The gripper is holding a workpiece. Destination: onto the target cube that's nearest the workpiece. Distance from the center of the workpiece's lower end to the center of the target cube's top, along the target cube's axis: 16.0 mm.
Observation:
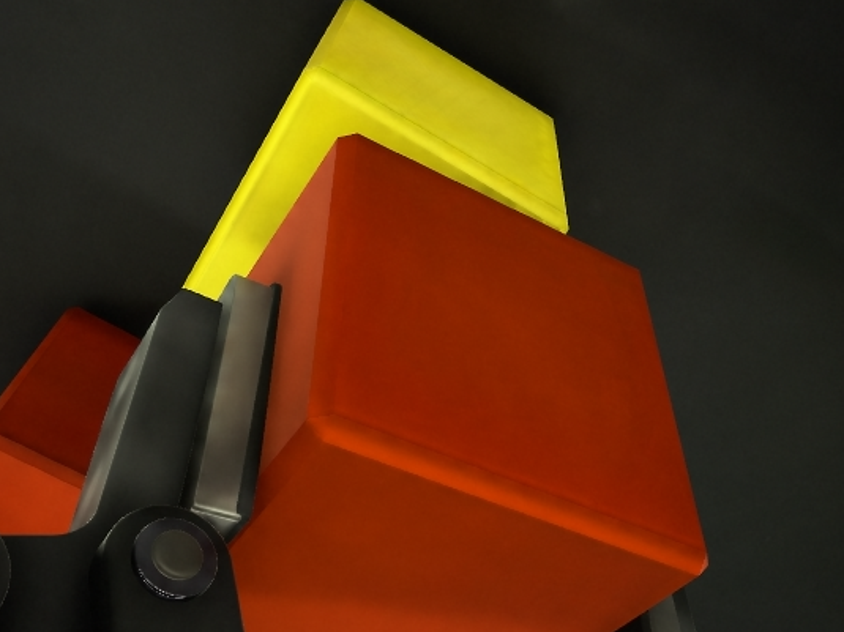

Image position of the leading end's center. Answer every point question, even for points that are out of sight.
[413, 307]

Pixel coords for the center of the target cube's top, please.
[368, 264]

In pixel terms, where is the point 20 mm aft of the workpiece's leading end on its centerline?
[412, 409]

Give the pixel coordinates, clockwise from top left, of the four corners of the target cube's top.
[308, 70], [571, 228], [417, 425], [178, 299]

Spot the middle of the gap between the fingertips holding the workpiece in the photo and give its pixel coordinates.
[411, 380]

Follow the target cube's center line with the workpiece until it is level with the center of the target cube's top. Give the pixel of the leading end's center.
[421, 257]

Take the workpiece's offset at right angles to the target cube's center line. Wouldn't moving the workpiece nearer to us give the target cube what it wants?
No

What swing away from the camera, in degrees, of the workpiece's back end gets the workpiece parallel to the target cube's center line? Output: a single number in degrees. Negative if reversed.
-13

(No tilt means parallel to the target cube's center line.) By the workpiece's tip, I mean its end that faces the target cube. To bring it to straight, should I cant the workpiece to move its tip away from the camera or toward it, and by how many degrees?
Tip away from the camera, 13°

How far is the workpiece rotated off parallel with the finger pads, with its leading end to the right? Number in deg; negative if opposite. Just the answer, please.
-1

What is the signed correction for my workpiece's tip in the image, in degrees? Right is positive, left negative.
6°

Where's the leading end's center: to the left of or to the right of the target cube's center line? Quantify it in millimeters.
8 mm right

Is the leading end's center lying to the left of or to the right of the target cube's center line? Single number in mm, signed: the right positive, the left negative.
8
